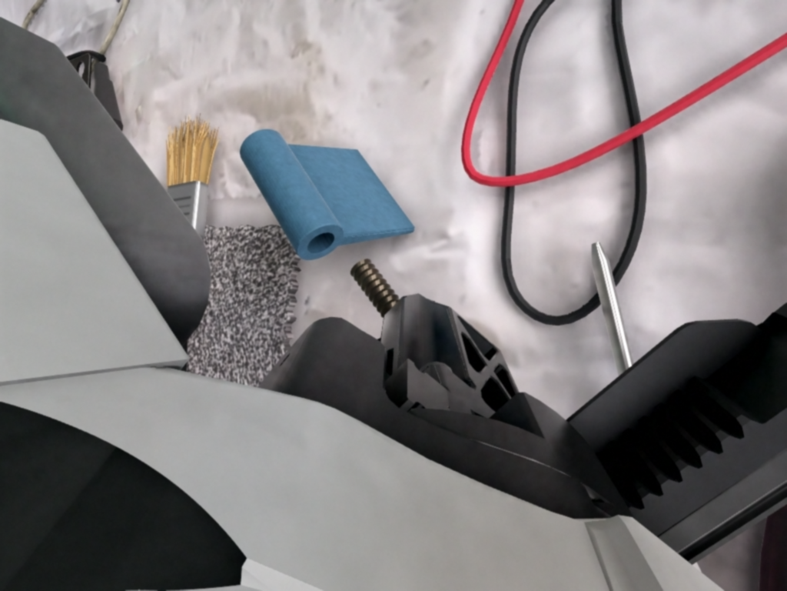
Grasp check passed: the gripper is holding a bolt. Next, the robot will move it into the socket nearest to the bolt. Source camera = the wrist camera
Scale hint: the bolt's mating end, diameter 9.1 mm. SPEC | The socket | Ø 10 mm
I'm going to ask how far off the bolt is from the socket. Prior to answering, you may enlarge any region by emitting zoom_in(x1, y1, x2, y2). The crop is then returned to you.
zoom_in(280, 190, 420, 330)
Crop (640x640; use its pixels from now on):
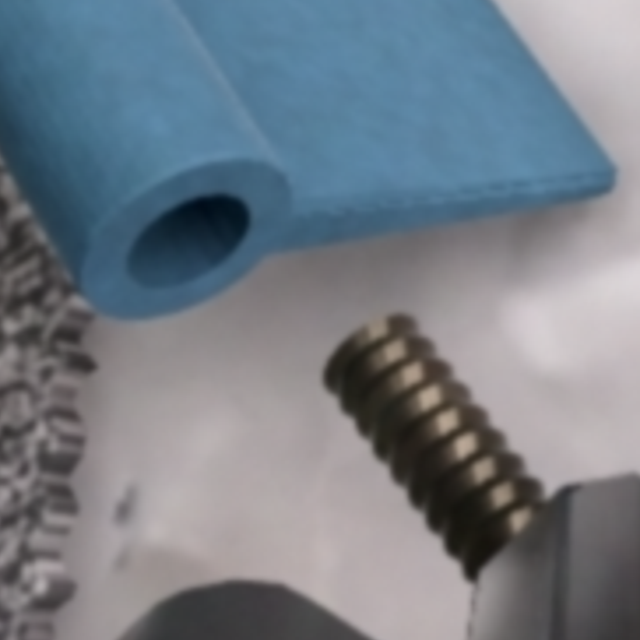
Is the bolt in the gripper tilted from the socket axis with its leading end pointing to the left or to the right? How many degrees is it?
Left, 3°
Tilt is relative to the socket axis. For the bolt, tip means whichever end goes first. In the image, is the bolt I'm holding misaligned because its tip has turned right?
No
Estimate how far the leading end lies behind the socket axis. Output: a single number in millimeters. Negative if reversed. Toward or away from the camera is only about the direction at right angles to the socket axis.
4.5
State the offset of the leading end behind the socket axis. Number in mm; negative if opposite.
4.5
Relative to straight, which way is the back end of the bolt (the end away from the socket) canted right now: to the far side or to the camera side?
Camera side
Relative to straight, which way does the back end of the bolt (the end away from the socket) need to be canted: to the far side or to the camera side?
Far side
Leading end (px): (372, 356)
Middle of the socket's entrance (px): (188, 242)
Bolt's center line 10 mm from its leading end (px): (445, 453)
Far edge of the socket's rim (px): (209, 271)
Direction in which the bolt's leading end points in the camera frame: [-0.55, -0.72, 0.43]
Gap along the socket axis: 13.5 mm
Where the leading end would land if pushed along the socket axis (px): (284, 220)
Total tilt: 6°
